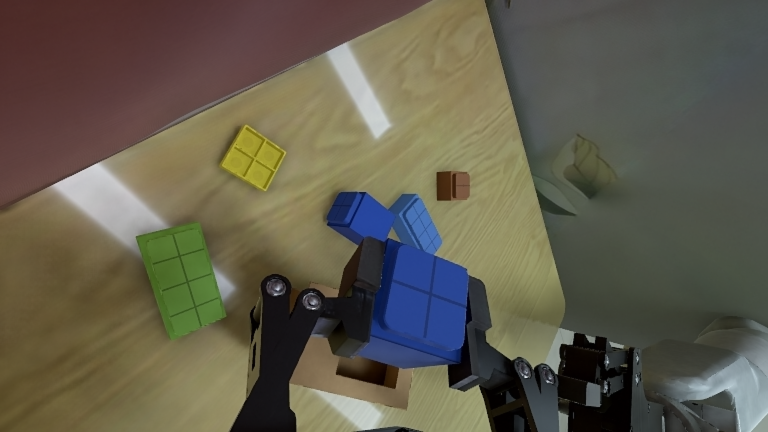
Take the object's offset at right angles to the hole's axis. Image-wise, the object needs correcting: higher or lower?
Lower
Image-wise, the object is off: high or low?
High
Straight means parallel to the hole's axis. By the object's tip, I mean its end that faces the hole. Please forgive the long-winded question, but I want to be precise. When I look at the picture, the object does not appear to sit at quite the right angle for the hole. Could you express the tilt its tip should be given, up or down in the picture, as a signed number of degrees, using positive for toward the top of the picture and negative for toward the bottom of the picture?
+3°
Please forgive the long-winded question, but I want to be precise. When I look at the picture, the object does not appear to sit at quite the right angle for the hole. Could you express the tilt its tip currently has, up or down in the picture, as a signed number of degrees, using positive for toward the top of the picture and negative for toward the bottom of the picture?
-3°
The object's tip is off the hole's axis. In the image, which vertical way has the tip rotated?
Down
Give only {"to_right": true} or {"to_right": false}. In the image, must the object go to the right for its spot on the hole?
{"to_right": true}
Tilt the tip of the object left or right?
Right
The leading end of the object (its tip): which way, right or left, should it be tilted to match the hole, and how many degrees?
Right, 8°
